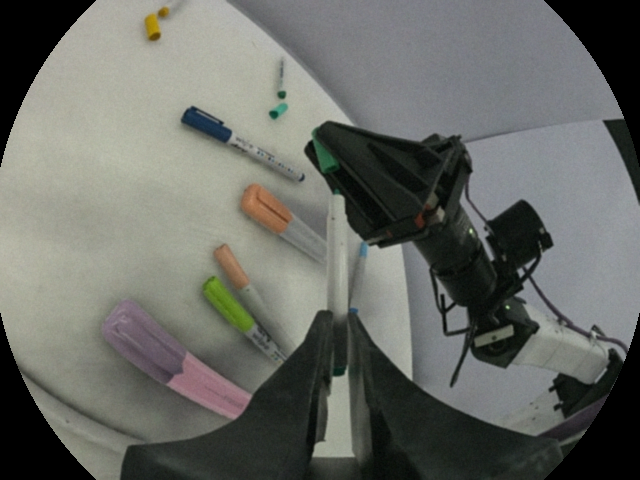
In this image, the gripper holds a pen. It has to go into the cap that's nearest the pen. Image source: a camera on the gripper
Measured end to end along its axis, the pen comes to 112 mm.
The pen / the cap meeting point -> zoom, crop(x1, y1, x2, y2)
crop(300, 150, 400, 250)
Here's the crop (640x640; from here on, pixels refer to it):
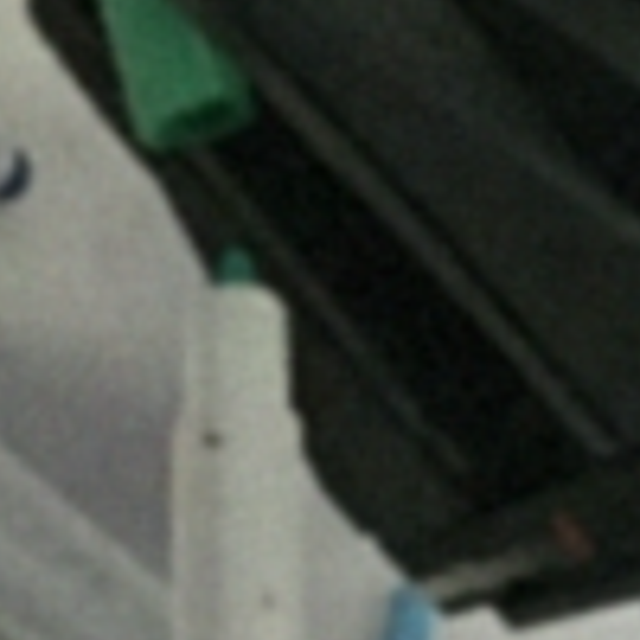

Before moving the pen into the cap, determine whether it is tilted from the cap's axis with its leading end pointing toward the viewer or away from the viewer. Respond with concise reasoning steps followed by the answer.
If it were straight, the pen would be seen about 74° from end-on
It's seen about 61° from end-on
Its rear end leans 74 - 61 = 13° toward the viewer, so its leading end points away from the viewer
Answer: Away

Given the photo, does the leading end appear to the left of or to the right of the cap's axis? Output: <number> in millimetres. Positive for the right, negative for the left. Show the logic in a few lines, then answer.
Leading end at (235, 249), cap at (198, 123)
Gap along the axis ≈ 13.6 mm
Pushed straight in, it lands at (200, 128)
Its miss has a component of 0.2 px to the right
Scale that way ≈ 9.82 px/mm
Offset = 0.2 / 9.82 = 0.0 mm
Answer: 0.0

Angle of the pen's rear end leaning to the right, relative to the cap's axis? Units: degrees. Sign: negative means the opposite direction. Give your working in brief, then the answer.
Leading end at (235, 249)
30 mm back along its center line: (239, 535)
If it were straight, that would be at (314, 539)
The difference has a component of 69.7 px to the left
At about 10.56 px/mm, that's 69.7 / 10.56 = 6.6 mm
Its rear end leans asin(6.6 / 30) = 13° that way, so its leading end points to the right
Answer: -13
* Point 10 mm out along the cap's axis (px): (224, 212)
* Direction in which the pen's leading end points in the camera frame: [0.01, -0.96, 0.28]
